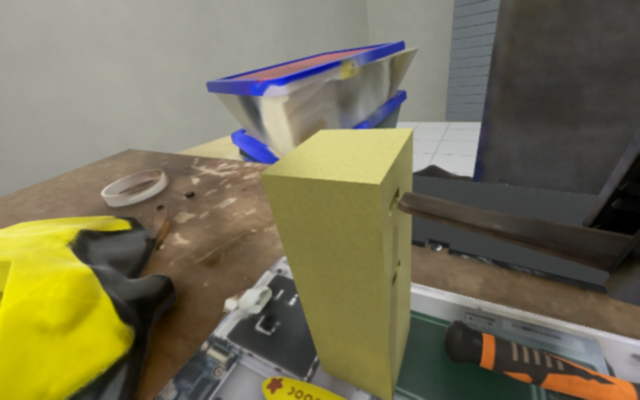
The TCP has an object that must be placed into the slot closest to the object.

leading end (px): (401, 199)
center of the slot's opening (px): (394, 201)
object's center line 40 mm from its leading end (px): (571, 240)
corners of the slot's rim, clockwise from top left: (398, 186), (399, 197), (389, 218), (389, 206)
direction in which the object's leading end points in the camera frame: [-0.86, -0.24, 0.44]
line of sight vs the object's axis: 80°
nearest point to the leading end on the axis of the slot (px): (399, 202)
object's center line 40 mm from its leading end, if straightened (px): (577, 219)
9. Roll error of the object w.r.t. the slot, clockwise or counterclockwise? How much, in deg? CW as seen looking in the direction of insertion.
clockwise, 7°
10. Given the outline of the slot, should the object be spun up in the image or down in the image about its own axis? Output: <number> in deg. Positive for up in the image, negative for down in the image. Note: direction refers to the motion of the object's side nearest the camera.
-7
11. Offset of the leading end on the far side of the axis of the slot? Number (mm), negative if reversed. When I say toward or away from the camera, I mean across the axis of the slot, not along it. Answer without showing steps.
2.1
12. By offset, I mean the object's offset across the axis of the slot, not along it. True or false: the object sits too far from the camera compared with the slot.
True
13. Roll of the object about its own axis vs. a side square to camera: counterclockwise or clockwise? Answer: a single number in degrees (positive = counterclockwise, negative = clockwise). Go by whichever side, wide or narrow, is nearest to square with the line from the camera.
28
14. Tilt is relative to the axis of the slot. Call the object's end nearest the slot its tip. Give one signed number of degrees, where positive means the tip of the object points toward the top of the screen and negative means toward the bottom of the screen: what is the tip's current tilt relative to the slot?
7
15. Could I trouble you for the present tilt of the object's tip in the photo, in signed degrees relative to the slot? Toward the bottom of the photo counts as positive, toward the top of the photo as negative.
-7°
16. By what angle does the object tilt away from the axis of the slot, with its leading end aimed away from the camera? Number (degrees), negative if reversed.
-2
